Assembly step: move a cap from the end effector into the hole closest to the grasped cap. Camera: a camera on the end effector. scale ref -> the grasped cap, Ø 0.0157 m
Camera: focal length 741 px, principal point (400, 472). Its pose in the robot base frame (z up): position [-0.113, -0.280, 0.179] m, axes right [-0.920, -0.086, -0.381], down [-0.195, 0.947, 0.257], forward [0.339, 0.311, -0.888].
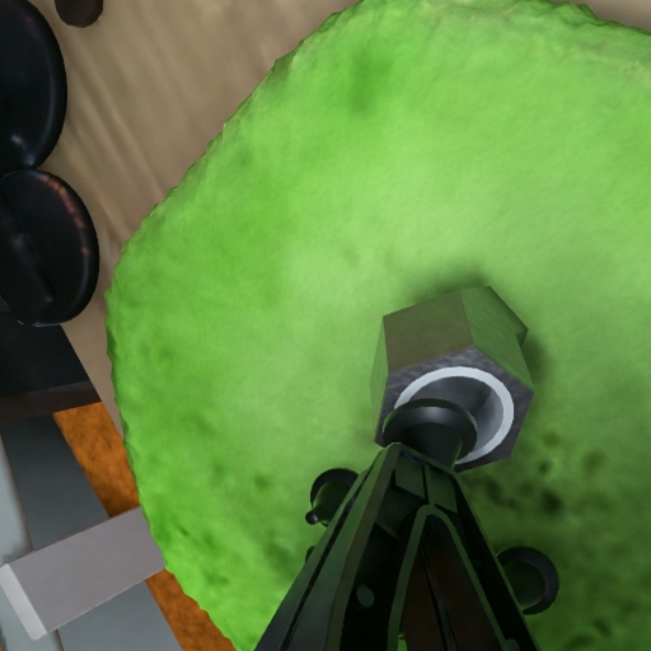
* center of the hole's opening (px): (453, 418)
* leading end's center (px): (429, 425)
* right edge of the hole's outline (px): (503, 409)
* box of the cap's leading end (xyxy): [383, 394, 476, 454]
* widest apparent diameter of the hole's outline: 102 px
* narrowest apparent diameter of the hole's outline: 80 px
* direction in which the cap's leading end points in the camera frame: [0.03, -0.81, 0.59]
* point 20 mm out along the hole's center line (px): (468, 498)
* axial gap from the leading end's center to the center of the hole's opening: 0.0020 m
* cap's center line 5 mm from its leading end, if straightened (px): (432, 444)
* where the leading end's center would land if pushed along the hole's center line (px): (428, 418)
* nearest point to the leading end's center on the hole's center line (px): (454, 425)
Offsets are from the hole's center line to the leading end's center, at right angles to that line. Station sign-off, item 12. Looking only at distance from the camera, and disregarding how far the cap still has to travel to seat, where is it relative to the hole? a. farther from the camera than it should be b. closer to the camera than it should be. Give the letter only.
b
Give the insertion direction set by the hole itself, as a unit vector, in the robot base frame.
[0.44, -0.39, -0.81]
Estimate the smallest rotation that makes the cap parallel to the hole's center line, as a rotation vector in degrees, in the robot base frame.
[11, -4, 8]
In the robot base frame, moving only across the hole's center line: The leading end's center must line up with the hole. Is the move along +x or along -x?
-x
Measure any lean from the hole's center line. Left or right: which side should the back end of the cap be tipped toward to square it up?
Right
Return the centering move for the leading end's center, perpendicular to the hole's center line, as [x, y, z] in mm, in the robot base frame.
[-3.7, -0.3, -1.9]
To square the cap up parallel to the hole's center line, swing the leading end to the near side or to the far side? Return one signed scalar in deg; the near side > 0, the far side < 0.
-11
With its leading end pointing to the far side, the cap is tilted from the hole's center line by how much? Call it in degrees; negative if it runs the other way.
-11
